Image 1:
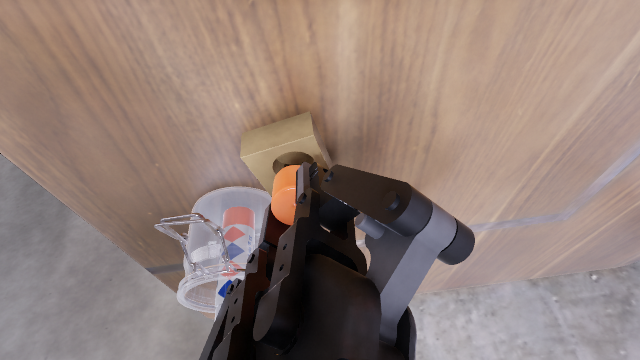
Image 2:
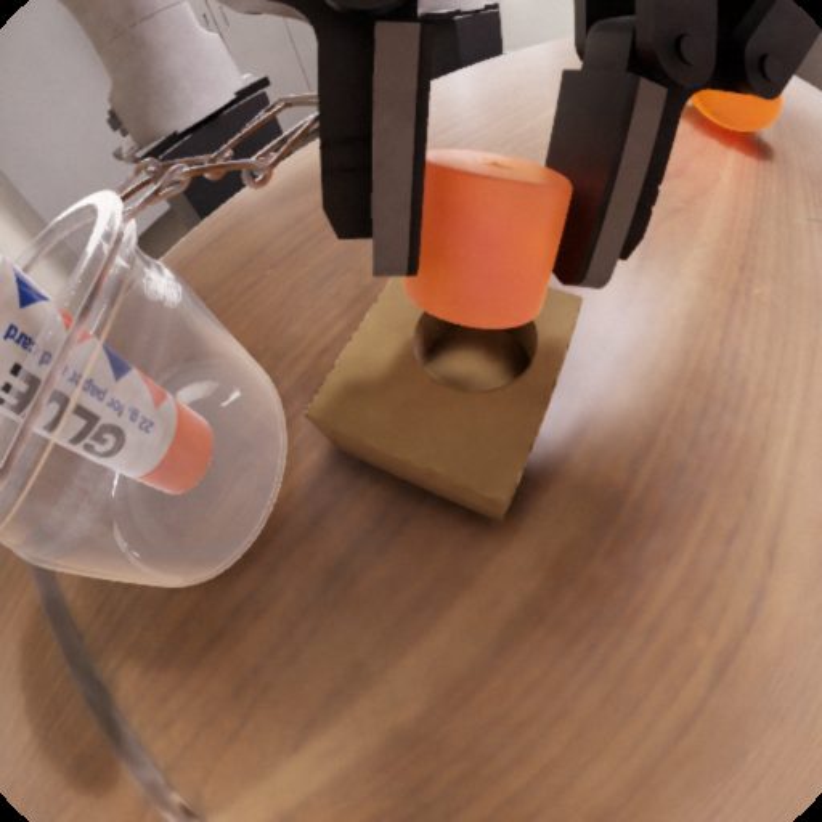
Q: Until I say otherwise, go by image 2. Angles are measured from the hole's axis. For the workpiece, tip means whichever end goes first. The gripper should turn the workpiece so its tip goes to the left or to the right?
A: So the tip goes to the right.

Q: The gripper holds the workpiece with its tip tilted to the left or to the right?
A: The tip is tilted to the left.

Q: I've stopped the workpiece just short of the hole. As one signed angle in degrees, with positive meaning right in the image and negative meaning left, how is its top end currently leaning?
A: 12°

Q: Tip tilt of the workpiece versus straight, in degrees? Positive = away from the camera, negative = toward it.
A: -18°
